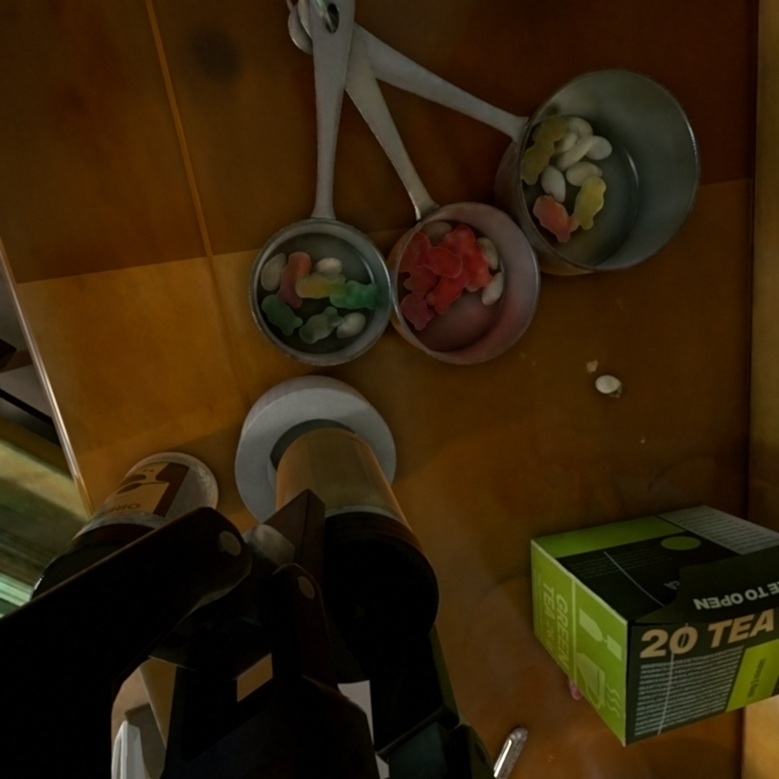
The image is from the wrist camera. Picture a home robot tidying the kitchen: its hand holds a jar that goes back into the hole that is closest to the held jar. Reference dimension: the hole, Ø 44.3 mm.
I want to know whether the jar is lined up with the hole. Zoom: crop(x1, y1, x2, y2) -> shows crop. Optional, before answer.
crop(120, 350, 420, 650)
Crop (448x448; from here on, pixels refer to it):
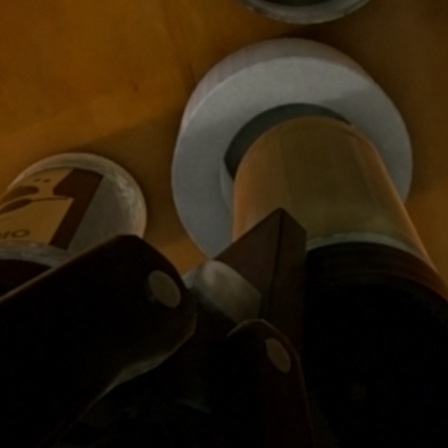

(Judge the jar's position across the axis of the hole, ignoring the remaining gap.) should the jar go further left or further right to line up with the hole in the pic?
further left

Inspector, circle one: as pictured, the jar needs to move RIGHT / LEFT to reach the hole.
Left

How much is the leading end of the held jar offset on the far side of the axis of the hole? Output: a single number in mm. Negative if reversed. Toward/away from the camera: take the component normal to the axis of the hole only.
3

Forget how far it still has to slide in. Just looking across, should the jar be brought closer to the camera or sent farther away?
closer

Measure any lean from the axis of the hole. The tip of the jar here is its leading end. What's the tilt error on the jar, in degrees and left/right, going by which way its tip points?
1.9° right
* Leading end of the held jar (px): x=310, y=184
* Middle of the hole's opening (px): x=297, y=174
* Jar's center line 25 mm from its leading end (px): x=319, y=223
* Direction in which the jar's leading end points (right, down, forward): [-0.21, -0.23, 0.95]

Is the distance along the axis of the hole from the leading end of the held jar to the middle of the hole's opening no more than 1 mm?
No
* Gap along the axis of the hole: 5 mm
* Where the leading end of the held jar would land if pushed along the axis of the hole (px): x=308, y=179
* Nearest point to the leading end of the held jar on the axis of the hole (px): x=298, y=180
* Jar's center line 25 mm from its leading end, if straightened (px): x=321, y=219
